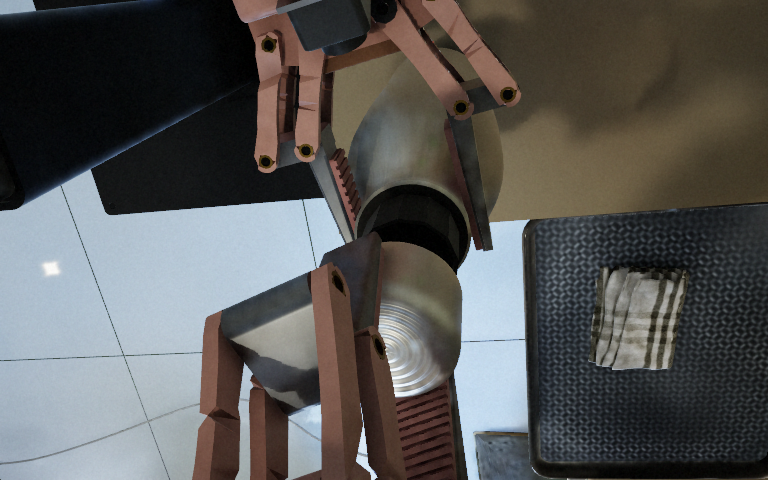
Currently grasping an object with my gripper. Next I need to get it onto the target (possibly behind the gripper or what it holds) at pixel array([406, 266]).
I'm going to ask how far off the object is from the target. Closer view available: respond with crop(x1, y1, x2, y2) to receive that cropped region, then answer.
crop(250, 130, 500, 380)
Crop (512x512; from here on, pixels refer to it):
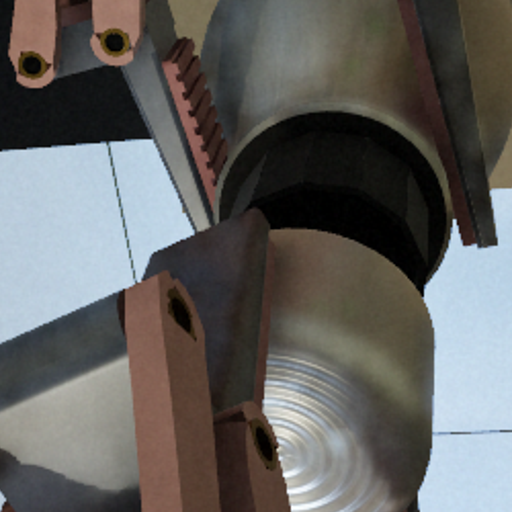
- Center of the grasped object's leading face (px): (307, 334)
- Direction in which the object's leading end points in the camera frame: [0.19, -0.53, 0.82]
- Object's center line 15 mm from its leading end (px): (292, 389)
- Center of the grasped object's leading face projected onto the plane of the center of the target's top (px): (316, 287)
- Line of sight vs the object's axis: 39.0°
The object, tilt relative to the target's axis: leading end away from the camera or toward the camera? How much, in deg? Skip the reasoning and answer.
8.6° toward
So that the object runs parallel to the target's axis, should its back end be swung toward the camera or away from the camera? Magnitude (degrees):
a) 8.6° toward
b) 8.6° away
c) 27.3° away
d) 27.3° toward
a
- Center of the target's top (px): (319, 279)
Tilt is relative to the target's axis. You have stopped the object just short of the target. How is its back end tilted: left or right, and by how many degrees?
Left, 2.8°
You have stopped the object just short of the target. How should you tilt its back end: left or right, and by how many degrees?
Right, 2.8°
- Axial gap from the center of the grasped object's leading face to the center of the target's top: 1.76 cm
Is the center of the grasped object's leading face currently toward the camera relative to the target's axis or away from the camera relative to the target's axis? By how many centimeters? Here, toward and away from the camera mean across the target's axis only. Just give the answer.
0.18 cm away
